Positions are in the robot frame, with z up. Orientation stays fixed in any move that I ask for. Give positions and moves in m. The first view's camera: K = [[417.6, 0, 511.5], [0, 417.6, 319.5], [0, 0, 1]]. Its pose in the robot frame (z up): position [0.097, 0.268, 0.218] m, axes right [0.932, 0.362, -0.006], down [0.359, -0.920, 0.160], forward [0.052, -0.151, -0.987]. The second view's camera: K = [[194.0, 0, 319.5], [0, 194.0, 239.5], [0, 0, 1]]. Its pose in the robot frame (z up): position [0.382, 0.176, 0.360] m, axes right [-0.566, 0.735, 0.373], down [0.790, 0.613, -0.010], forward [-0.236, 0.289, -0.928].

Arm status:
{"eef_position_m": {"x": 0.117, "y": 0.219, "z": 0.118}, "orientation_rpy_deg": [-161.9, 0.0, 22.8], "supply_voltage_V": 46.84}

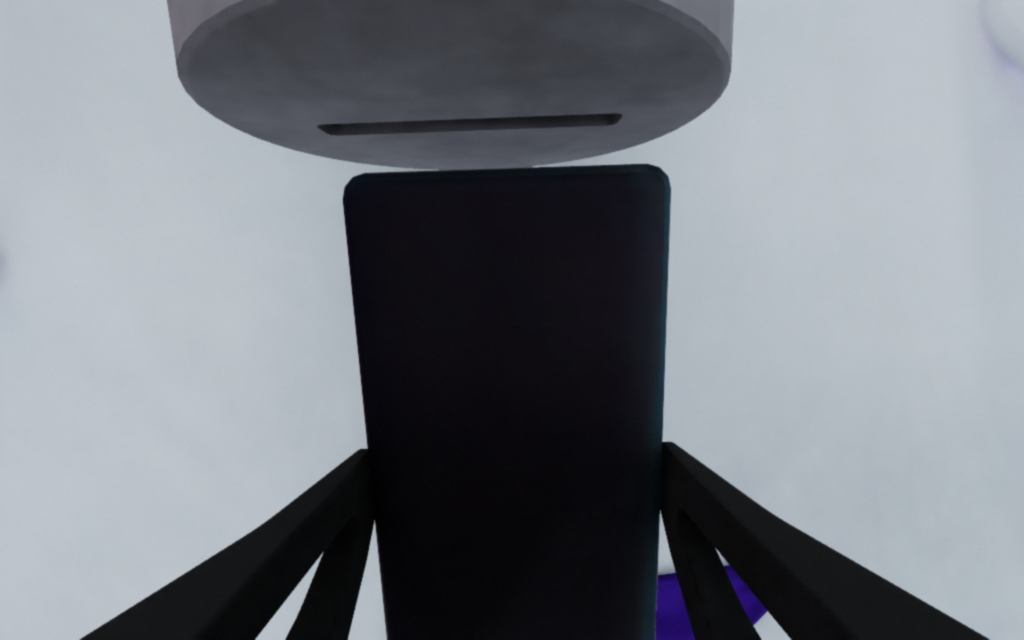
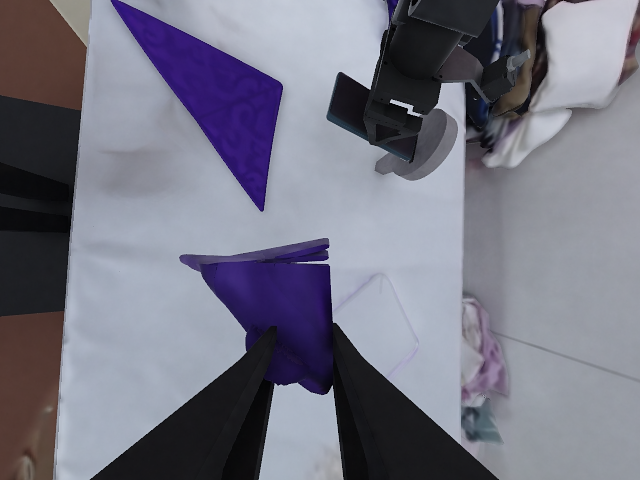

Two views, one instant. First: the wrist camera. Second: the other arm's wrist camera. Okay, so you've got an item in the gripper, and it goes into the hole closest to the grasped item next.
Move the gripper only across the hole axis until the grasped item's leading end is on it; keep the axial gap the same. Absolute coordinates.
{"x": 0.109, "y": 0.216, "z": 0.106}
